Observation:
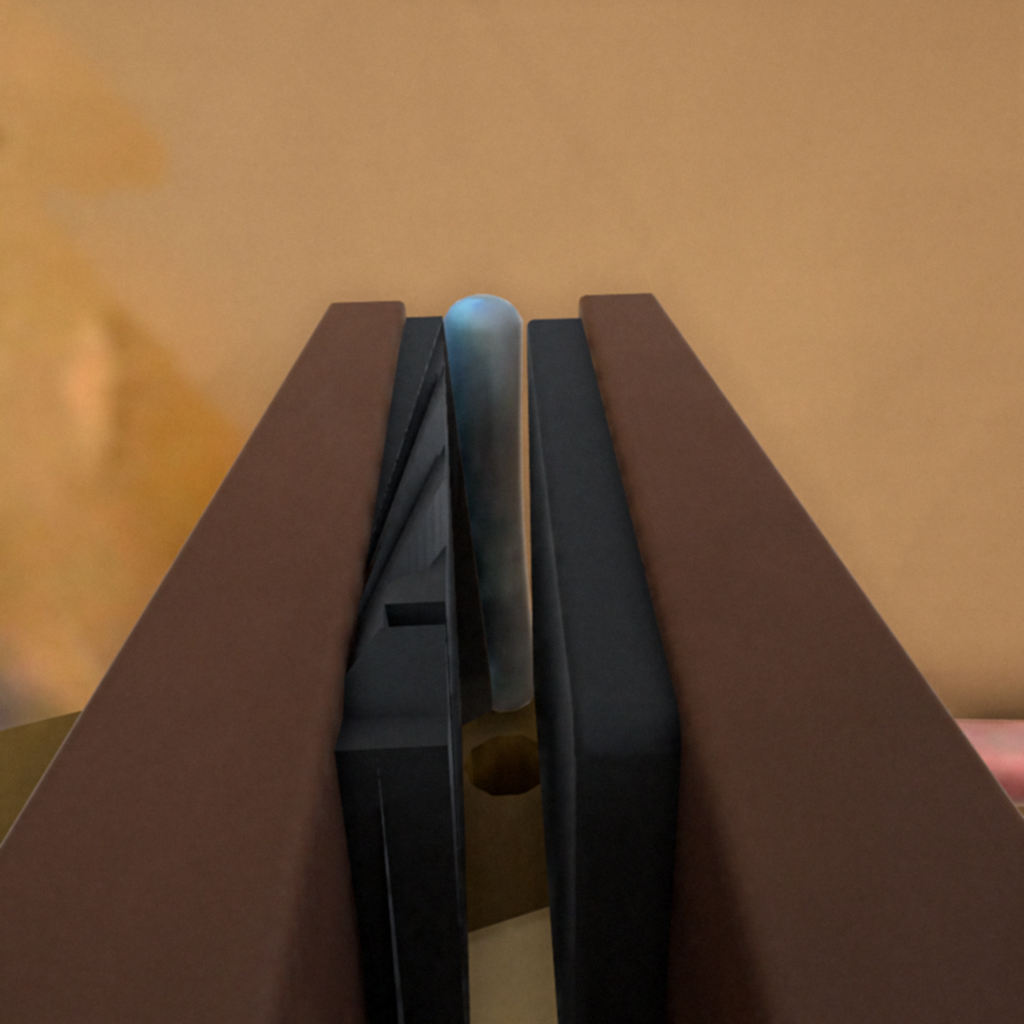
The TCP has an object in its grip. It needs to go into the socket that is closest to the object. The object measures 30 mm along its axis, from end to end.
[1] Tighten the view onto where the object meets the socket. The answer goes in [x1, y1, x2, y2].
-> [230, 400, 810, 980]
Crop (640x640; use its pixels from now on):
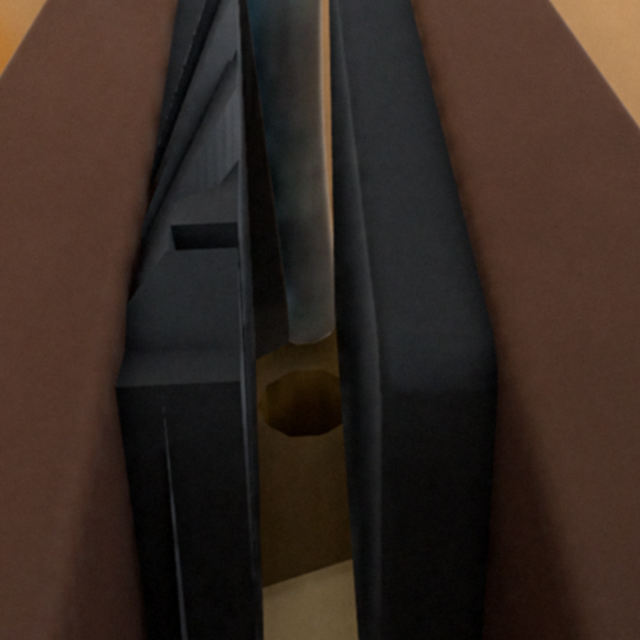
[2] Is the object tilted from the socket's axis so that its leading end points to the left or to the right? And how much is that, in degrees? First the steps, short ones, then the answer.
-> Leading end at [305, 332]
20 mm back along its center line: [288, 59]
If it were straight, that would be at [296, 71]
The difference has a component of 8.1 px to the left
At about 17.62 px/mm, that's 8.1 / 17.62 = 0.5 mm
Its back end leans asin(0.5 / 20) = 1° that way, so its leading end points to the right
Answer: right, 1°
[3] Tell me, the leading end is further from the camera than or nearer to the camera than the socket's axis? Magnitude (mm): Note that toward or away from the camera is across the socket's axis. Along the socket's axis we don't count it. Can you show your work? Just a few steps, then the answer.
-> Leading end at [305, 332], socket at [306, 402]
Gap along the axis ≈ 1.1 mm
Pushed straight in, it lands at [306, 343]
Its miss has a component of 58.3 px further from the camera
Scale that way ≈ 11.37 px/mm
Offset = 58.3 / 11.37 = 5.1 mm
Answer: further, 5.1 mm
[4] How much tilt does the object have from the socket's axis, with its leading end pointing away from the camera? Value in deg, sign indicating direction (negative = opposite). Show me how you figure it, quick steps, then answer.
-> If it were straight, the object would be seen about 46° from end-on
It's seen about 50° from end-on
Its back end leans 50 - 46 = 4° further from the camera, so its leading end points nearer to the camera
Answer: -4
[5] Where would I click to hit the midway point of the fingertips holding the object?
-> [296, 124]
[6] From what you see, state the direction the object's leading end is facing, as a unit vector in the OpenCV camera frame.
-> [0.05, 0.86, 0.50]
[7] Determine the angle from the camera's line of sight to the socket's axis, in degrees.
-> 43°
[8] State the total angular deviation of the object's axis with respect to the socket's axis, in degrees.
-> 4°
